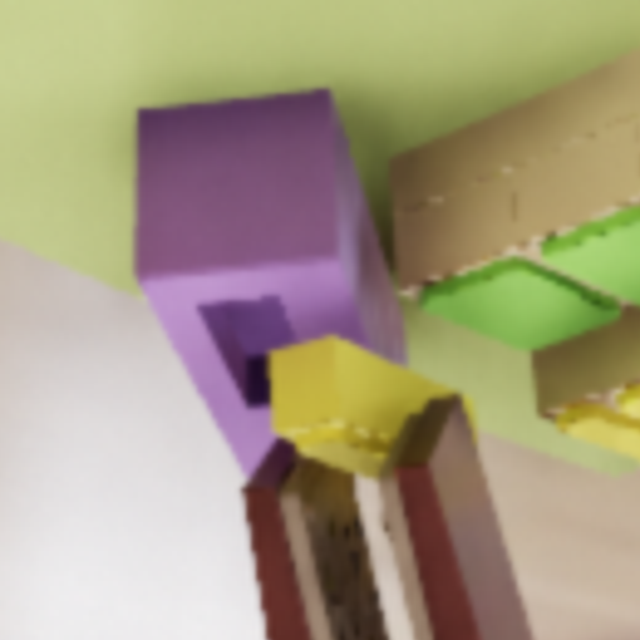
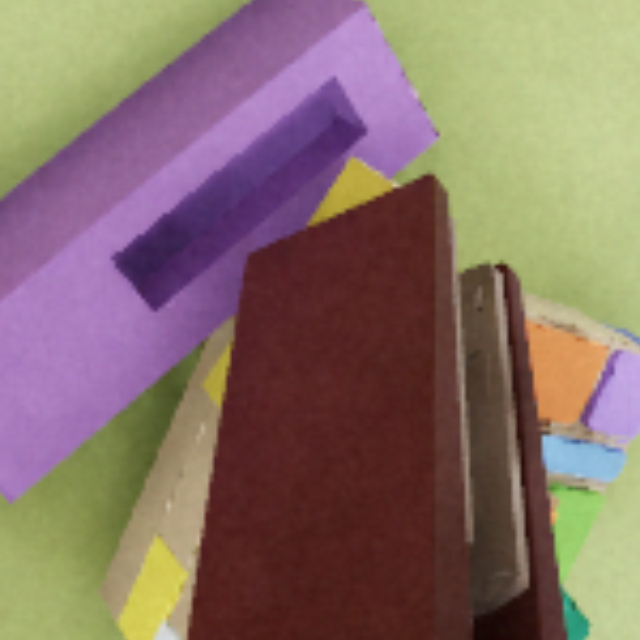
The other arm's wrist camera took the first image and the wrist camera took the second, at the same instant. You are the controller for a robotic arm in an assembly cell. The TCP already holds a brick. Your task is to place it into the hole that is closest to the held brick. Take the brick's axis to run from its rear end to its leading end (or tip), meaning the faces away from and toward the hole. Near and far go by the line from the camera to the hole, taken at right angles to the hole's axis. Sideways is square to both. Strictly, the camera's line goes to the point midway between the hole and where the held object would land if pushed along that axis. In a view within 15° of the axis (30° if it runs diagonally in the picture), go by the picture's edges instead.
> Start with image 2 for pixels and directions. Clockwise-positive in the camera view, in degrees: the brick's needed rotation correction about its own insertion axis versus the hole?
22°

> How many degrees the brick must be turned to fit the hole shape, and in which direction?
22° clockwise

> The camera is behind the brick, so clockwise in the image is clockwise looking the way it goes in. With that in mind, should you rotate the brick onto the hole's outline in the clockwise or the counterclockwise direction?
Rotate it in the clockwise direction.

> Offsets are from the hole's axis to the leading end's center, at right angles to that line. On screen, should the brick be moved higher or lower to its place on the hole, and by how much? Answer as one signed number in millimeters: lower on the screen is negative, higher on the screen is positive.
+4 mm

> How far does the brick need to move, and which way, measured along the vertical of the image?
4 mm toward the top

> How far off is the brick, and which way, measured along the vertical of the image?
4 mm toward the bottom

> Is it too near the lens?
No

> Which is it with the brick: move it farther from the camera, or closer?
Move it closer to the camera, 11 mm.

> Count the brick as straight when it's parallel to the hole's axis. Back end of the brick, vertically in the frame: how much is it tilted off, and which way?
4°, down
